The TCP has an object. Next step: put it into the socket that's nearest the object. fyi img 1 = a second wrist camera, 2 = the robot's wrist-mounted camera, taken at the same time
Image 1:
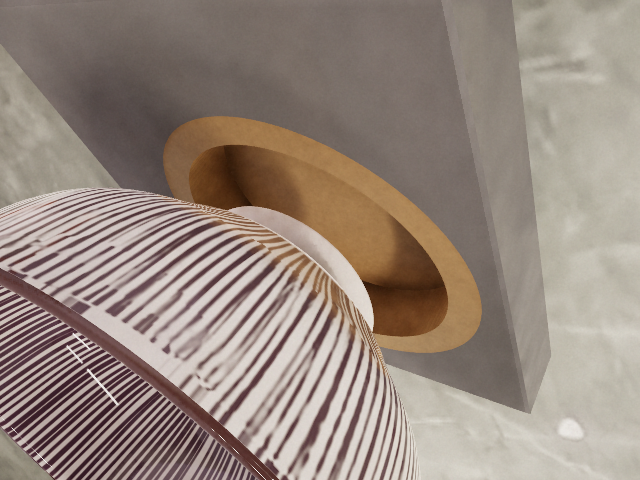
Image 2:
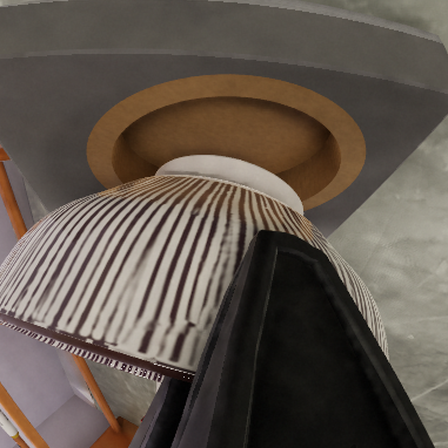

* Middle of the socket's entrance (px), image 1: [310, 252]
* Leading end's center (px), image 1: [288, 284]
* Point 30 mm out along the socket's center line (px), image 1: [250, 348]
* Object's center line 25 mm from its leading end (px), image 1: [230, 354]
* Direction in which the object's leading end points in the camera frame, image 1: [0.50, -0.60, 0.62]
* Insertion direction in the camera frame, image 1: [0.48, -0.76, 0.44]
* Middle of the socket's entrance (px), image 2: [226, 170]
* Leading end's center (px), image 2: [227, 200]
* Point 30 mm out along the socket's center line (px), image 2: [226, 257]
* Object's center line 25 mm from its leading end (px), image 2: [208, 271]
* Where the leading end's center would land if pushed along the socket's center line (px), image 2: [227, 172]
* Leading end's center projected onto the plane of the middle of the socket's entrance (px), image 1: [308, 253]
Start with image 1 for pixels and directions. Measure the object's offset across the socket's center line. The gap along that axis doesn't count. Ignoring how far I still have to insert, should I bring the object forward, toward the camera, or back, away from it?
I should bring it forward.
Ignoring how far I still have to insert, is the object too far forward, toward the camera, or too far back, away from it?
It's too far back.
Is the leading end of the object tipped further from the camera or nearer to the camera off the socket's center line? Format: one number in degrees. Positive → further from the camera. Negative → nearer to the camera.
+12
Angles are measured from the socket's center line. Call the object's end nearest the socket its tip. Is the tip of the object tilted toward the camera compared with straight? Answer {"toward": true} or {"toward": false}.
{"toward": false}
